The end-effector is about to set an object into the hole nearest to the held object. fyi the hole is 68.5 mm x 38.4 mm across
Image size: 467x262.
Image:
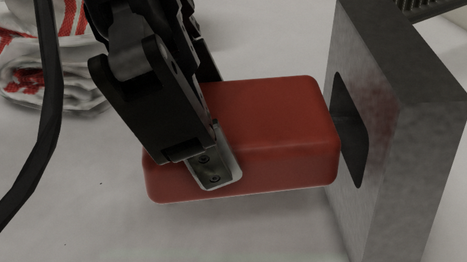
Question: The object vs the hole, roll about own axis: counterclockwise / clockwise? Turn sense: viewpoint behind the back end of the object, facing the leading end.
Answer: clockwise
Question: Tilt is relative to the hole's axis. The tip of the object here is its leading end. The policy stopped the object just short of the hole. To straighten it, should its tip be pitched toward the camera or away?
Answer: Its tip should be pitched away from the camera.
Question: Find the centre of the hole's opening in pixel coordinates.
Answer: [346, 127]
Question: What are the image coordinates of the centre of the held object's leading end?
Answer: [327, 126]
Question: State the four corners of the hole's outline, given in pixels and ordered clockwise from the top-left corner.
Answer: [335, 65], [371, 138], [359, 195], [327, 118]
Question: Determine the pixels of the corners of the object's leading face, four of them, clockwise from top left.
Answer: [317, 76], [343, 142], [338, 181], [313, 113]
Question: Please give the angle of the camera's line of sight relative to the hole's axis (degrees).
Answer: 73
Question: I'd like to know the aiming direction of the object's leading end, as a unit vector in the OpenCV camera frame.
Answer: [0.98, -0.08, 0.17]
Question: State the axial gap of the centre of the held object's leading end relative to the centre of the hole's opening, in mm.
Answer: 10
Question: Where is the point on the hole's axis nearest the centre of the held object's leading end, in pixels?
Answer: [329, 127]
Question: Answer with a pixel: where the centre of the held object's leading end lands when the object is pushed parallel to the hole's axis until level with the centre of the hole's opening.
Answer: [344, 125]
